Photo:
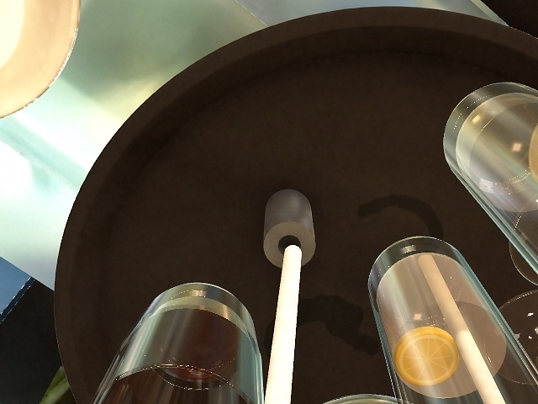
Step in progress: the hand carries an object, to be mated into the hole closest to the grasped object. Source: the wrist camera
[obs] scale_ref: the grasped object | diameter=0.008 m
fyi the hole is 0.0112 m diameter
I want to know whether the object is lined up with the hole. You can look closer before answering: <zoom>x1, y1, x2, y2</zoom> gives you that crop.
<zoom>220, 200, 320, 300</zoom>
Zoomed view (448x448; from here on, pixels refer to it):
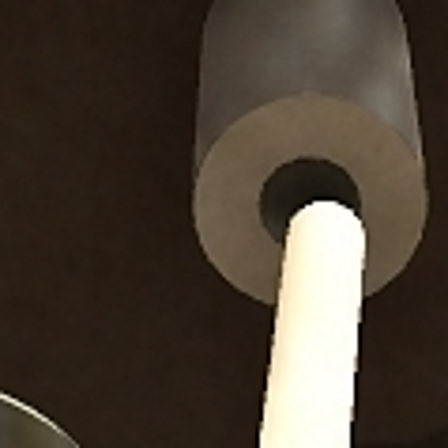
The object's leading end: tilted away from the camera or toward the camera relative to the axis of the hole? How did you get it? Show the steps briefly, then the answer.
If it were straight, the object would be seen about 24° from end-on
It's seen about 26° from end-on
Its back end leans 26 - 24 = 2° away from the camera, so its leading end points toward the camera
=> toward
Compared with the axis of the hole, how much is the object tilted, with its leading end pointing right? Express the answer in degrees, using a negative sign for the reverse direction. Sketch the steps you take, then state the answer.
Leading end at (325, 236)
30 mm back along its center line: (311, 378)
If it were straight, that would be at (332, 369)
The difference has a component of 21.1 px left
At about 10.6 px/mm, that's 21.1 / 10.6 = 2.0 mm
Its back end leans asin(2.0 / 30) = 4° that way, so its leading end points right
=> 4
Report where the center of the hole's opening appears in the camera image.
(309, 205)
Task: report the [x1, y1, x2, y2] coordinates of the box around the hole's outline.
[257, 157, 361, 252]
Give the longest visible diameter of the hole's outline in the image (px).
105
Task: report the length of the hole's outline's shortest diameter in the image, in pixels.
95
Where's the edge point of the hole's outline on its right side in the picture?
(361, 203)
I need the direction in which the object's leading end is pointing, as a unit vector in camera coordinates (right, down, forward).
[0.08, -0.37, 0.93]
